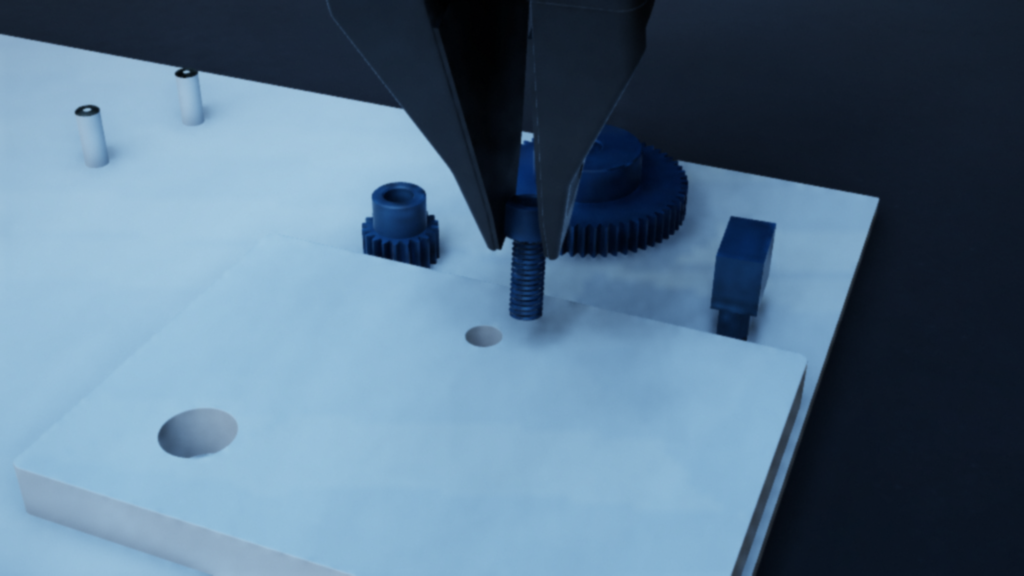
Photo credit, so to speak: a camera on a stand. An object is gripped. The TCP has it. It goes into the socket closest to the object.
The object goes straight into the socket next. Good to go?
No. Swing the object's rear end 2.3° left and 11.8° to the near side, pivoting on its bottom. Shift the object 10.1 mm left and 5.1 mm to the far side. Then push it straight in.
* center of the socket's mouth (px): [483, 335]
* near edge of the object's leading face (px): [525, 320]
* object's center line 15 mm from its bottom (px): [528, 254]
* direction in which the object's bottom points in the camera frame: [-0.05, 0.93, 0.36]
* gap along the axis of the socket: 9.9 mm
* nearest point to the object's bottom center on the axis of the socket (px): [483, 302]
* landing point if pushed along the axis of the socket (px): [525, 347]
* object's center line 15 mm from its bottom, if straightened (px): [526, 260]
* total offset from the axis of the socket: 11.3 mm
